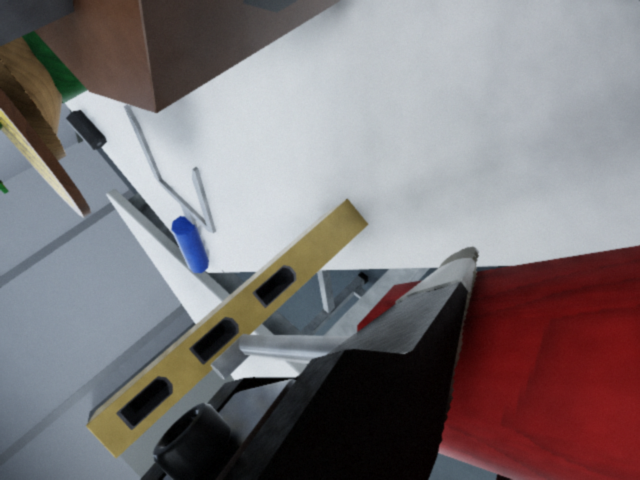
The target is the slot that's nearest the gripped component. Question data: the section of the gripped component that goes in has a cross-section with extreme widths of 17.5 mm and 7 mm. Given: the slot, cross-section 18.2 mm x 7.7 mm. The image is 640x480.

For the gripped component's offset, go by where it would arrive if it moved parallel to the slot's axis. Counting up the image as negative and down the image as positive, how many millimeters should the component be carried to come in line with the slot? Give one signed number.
-5 mm

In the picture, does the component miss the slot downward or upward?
It misses downward in the picture.

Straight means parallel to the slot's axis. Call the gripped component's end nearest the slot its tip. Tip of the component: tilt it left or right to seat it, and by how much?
Right by 5°

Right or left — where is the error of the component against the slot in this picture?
Right

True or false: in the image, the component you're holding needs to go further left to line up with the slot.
True
